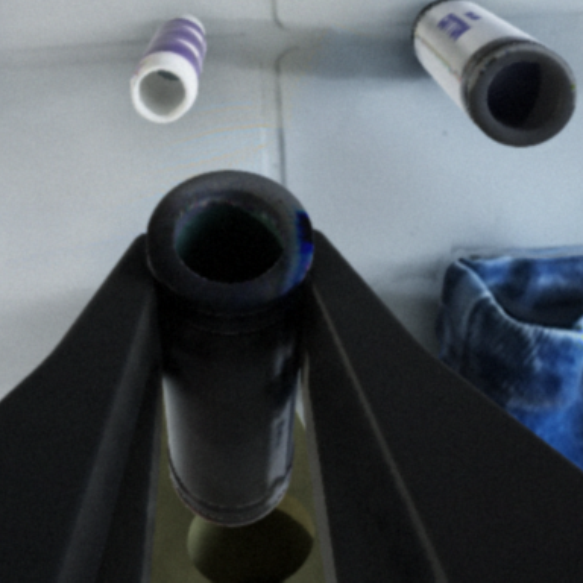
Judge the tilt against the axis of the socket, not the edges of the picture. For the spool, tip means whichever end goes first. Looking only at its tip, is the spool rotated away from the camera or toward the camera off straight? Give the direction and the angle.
Away from the camera, 27.7°

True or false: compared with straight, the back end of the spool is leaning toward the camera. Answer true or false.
true

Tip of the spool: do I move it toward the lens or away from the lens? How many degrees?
Toward the lens, 27.7°

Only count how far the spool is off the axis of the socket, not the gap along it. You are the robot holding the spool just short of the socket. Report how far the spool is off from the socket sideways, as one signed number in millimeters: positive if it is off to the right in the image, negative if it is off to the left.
-1.7 mm

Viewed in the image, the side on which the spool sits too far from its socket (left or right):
Left

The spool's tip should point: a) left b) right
b

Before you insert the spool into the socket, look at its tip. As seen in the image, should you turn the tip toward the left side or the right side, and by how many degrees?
The right side, 3.3 degrees
